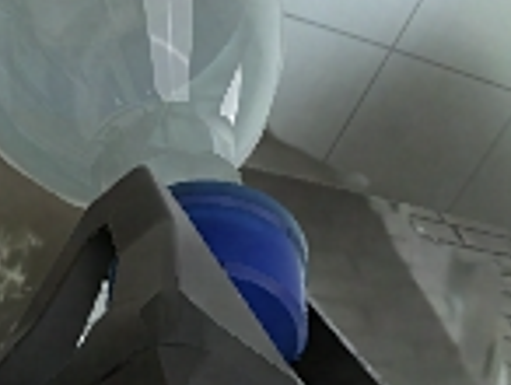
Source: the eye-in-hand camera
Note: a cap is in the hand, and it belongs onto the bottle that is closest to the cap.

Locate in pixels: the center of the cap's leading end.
x=207, y=258

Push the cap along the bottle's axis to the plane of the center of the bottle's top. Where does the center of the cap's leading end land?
x=177, y=179

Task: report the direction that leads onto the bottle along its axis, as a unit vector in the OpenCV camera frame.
[-0.23, -0.65, 0.73]

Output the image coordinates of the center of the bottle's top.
x=179, y=202

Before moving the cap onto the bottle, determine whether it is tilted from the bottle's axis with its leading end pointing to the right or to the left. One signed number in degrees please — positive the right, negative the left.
14.6

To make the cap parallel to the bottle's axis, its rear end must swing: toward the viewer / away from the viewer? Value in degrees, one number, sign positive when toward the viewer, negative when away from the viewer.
-5.1

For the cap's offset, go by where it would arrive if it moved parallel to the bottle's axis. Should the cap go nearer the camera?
No

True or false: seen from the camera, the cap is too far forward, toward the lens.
True

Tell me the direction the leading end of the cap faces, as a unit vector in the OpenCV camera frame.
[0.04, -0.65, 0.76]

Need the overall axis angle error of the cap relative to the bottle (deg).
15.4
